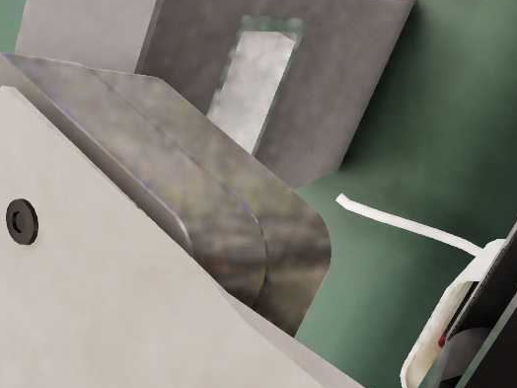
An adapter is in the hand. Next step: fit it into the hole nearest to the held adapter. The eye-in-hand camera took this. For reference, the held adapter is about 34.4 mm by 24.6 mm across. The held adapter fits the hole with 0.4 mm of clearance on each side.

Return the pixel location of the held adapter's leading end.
(442, 304)

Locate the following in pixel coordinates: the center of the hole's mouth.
(243, 108)

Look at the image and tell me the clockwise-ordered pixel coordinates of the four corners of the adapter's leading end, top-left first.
(489, 231), (432, 329), (394, 379), (454, 274)

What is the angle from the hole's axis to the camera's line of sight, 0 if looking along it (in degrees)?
68 degrees

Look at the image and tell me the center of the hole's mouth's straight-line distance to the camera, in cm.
18.6 cm

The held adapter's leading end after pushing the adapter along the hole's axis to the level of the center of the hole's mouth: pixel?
(212, 161)

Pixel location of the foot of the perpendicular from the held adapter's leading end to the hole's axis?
(475, 251)

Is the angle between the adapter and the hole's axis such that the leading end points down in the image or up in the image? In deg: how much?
0 degrees

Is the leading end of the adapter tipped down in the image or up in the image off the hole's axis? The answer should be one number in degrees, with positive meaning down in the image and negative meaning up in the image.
0

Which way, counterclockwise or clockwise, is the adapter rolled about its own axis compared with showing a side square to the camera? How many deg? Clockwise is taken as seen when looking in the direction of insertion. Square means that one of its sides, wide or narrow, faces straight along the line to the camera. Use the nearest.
Counterclockwise, 31 degrees

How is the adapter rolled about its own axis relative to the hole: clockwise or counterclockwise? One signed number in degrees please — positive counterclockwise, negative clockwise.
7
